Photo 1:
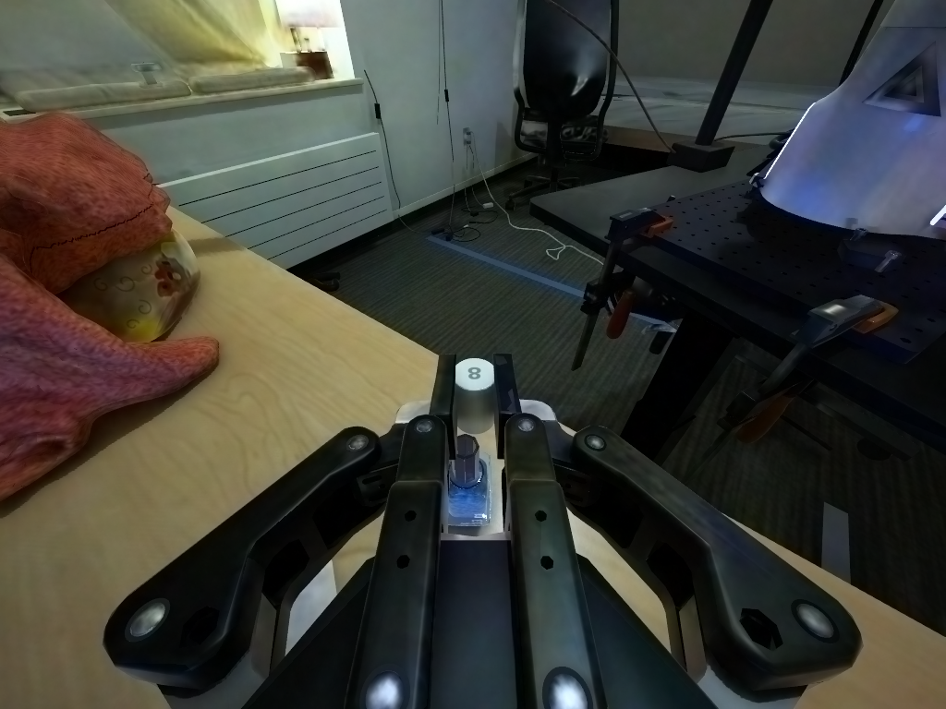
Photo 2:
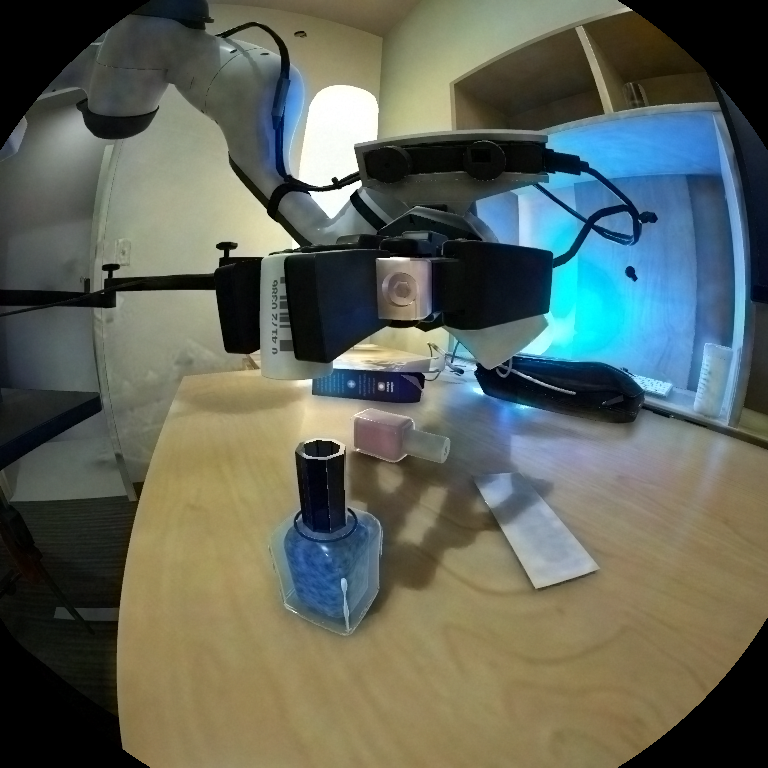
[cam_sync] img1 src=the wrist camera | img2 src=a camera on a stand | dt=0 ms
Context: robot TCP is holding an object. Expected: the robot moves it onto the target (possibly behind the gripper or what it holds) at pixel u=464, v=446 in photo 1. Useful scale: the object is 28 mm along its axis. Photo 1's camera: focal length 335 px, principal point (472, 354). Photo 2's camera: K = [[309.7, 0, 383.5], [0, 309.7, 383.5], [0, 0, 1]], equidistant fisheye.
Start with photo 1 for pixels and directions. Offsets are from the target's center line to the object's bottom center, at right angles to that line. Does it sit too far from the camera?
Yes.
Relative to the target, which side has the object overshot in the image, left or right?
Right
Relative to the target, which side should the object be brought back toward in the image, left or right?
Left
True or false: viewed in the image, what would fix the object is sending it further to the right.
False
